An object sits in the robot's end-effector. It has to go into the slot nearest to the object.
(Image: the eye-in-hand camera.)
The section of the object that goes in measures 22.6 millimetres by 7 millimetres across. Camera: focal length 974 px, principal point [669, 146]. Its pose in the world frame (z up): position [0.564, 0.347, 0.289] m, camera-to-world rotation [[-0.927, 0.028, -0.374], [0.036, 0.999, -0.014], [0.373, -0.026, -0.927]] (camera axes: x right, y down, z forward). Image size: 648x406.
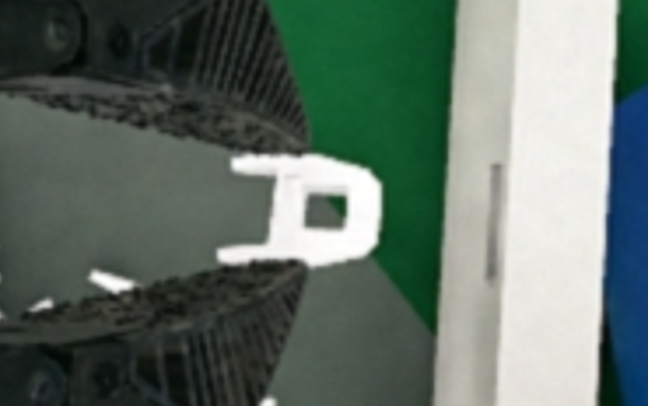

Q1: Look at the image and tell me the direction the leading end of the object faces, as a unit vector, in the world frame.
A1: [-0.97, 0.08, 0.23]

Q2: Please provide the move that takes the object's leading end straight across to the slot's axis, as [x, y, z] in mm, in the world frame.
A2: [0.2, 1.9, -10.8]

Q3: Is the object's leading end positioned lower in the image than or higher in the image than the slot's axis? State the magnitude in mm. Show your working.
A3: Leading end at [378, 213], slot at [493, 224]
Gap along the axis ≈ 26.2 mm
Pushed straight in, it lands at [504, 218]
Its miss has a component of 6.9 px up in the image
Scale that way ≈ 4.53 px/mm
Offset = 6.9 / 4.53 = 1.5 mm
Answer: higher, 1.5 mm

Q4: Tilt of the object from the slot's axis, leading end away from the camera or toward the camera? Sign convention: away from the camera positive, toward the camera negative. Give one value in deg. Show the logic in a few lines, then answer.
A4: If it were straight, the object would be seen about 85° from end-on
It's seen about 98° from end-on
Its back end leans 98 - 85 = 13° away from the camera, so its leading end points toward the camera
Answer: -13

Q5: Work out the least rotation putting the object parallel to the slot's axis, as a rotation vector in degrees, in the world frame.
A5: [-1, -13, -1]

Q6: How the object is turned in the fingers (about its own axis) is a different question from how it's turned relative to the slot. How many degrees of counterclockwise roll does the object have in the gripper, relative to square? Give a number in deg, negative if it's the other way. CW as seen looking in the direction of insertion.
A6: 16

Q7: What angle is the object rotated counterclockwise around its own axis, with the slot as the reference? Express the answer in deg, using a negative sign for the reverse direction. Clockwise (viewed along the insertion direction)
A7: 17

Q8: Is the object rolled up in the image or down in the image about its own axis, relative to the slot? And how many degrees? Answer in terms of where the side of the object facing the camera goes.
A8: up, 17 deg

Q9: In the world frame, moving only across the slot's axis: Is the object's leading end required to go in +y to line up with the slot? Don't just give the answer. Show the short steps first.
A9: Move down in the image ≈ 1.5 mm, along [0.09, 1.00, 0.04]
Move away from the camera ≈ 10.8 mm, along [0.00, 0.04, -1.00]
y: 1.5 × 1.0 + 10.8 × 0.04 = 1.9 mm
Answer: yes
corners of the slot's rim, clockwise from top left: [491, 164], [502, 163], [495, 288], [484, 282]
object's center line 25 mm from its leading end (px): [251, 208]
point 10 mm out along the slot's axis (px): [448, 223]
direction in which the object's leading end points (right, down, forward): [0.99, 0.05, 0.15]
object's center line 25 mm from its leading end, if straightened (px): [246, 208]
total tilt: 13 deg
